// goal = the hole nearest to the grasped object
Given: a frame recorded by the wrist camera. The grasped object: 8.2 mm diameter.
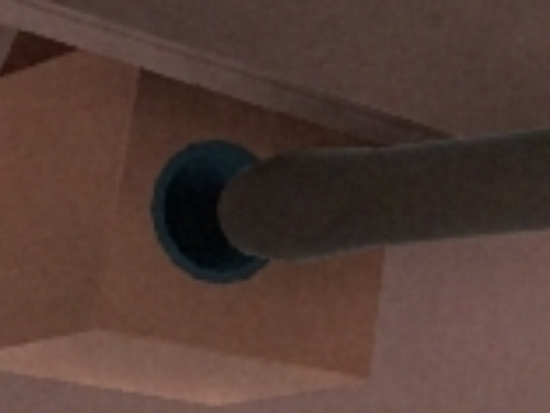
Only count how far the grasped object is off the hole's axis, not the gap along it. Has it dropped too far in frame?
Yes
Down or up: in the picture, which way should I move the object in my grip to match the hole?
up
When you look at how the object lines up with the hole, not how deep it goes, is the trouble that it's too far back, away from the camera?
No
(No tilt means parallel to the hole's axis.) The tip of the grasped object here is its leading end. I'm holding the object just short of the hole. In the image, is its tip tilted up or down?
Up
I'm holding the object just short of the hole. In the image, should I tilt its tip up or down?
Down
